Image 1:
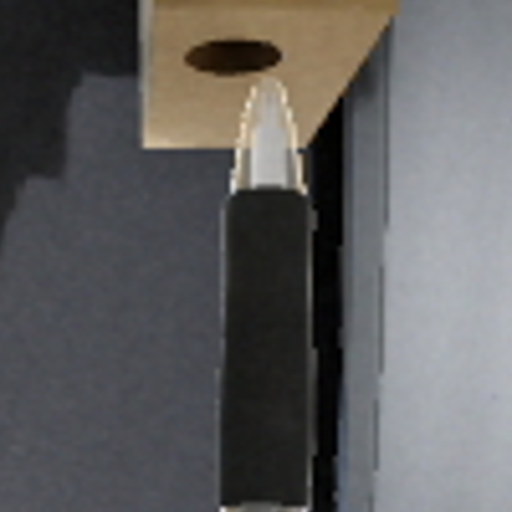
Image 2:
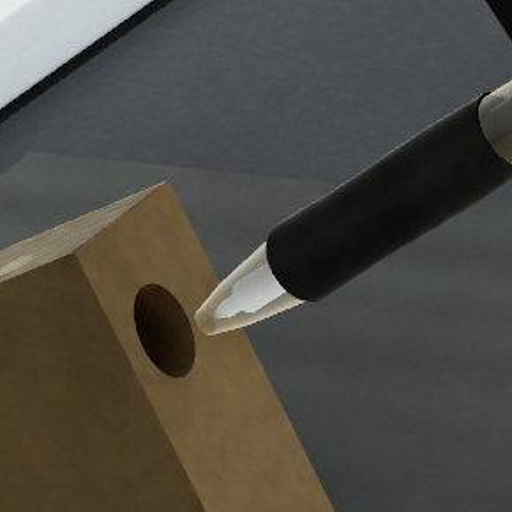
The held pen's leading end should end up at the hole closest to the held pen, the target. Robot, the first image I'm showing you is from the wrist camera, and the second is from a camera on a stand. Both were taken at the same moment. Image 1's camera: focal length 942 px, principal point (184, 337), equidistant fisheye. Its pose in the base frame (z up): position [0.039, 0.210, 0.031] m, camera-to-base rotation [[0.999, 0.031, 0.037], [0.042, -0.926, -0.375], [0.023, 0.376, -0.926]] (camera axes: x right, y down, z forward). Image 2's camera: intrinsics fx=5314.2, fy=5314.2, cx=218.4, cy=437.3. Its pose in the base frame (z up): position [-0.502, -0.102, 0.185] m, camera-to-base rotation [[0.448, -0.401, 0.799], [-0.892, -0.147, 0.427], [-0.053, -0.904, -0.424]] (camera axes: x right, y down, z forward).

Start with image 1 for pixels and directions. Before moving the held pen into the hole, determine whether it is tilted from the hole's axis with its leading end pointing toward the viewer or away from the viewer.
away
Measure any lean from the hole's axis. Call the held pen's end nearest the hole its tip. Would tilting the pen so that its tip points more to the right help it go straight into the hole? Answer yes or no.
no
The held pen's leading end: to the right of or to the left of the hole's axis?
right
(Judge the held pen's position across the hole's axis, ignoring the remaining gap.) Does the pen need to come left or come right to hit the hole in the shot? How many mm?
Left, 4.4 mm
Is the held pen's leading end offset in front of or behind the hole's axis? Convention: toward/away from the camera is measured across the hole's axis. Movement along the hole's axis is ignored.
behind
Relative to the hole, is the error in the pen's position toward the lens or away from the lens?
Away from the lens
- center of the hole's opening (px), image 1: (233, 57)
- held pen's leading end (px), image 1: (267, 84)
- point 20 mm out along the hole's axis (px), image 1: (239, 205)
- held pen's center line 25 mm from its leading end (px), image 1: (267, 262)
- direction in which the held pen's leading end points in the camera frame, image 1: [0.03, -0.97, 0.25]
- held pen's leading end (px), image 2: (205, 322)
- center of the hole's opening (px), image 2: (164, 330)
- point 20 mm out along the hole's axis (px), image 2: (288, 281)
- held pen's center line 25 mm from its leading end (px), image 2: (338, 237)
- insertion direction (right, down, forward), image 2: [-0.79, 0.30, 0.53]
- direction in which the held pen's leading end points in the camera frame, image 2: [-0.68, 0.42, 0.60]
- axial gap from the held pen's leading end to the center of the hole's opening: 3.1 mm
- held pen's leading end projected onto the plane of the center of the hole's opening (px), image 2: (186, 330)
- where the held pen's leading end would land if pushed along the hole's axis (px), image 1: (266, 63)
